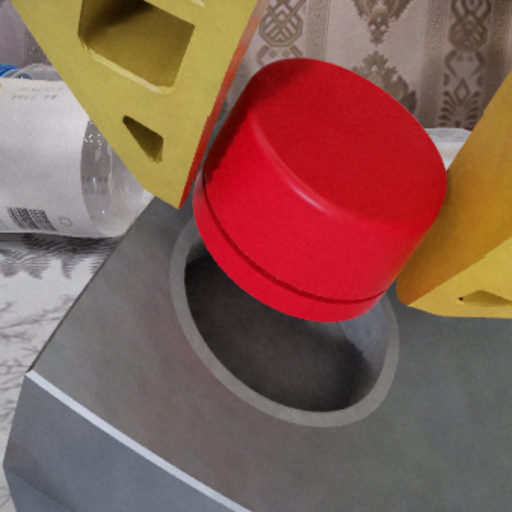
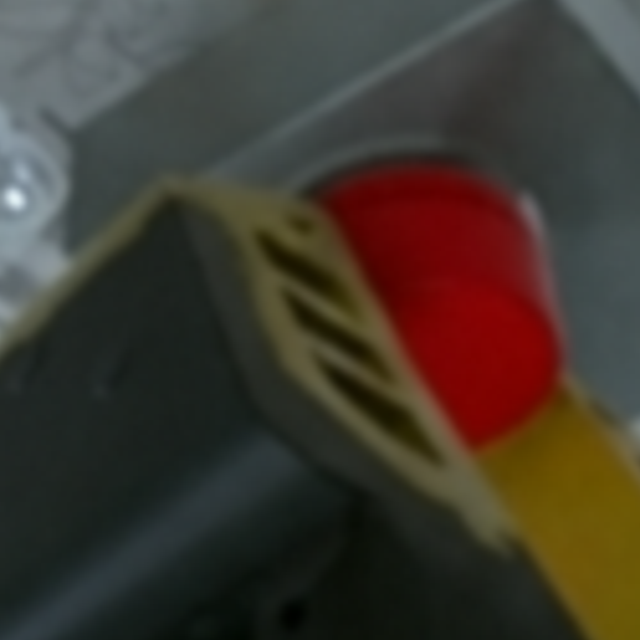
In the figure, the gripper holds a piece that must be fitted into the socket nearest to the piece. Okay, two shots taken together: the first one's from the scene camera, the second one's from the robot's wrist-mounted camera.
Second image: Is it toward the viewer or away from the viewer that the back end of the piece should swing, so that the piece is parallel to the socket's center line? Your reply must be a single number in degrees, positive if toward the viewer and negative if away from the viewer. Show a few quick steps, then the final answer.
If it were straight, the piece would be seen about 49° from end-on
It's seen about 45° from end-on
Its back end leans 49 - 45 = 4° toward the viewer, so its leading end points away from the viewer
Final answer: -4

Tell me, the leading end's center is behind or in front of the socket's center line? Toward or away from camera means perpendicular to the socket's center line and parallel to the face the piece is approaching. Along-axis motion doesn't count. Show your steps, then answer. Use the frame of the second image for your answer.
The second image: leading end at [407, 268], socket at [404, 249]
The first image: leading end at [294, 229], socket at [291, 304]
Let g be the gap along the axis, d the offset away from the second image's camera, and s the offset to the right in the second image
s ≈ 0.0 mm
In the second image it looks 2.1 mm out along the axis: 0.74 g + 0.67 d = 2.1
In the first image it looks -5.8 mm across the axis (right is positive): 0.94 d + 0.35 s = -5.8
Solving: g = 8.4 mm, d = -6.2 mm
Final answer: In front
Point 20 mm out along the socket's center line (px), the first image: [365, 210]
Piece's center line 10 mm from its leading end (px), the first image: [328, 175]
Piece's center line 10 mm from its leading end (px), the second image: [416, 335]
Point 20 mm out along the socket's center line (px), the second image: [424, 385]
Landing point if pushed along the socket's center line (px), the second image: [399, 213]
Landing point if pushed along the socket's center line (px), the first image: [266, 268]

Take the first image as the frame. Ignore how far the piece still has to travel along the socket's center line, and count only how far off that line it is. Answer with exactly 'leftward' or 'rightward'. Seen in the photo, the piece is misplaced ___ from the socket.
leftward
